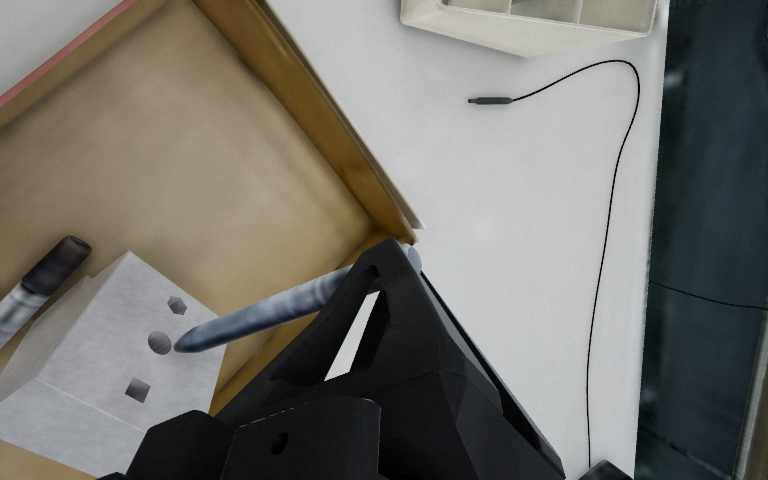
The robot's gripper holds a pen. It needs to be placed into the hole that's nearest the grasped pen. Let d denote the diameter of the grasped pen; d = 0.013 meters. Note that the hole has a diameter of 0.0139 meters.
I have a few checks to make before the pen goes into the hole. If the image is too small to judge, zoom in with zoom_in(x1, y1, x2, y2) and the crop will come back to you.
zoom_in(140, 290, 270, 420)
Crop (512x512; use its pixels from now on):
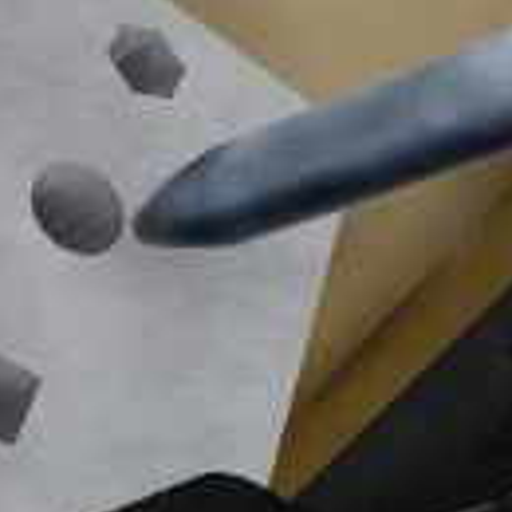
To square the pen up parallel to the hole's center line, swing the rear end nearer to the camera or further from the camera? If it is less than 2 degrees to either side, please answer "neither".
further
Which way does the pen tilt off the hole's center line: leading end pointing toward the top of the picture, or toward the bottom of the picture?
up
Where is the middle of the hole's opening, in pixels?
[79, 207]
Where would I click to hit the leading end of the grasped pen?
[154, 222]
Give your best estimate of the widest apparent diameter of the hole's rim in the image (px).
105
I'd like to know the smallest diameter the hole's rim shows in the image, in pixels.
82
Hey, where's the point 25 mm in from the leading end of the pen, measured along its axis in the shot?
[264, 181]
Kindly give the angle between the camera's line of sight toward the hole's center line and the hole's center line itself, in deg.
46
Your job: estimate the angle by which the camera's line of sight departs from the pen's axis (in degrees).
31
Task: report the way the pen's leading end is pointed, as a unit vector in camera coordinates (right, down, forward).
[-0.81, 0.34, 0.48]
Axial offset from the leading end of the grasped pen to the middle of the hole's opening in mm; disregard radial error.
9.0 mm
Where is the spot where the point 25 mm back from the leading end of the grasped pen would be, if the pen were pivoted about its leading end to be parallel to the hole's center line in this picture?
[289, 132]
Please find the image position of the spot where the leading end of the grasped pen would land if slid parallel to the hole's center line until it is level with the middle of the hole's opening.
[107, 254]
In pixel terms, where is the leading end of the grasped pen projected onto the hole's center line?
[125, 176]
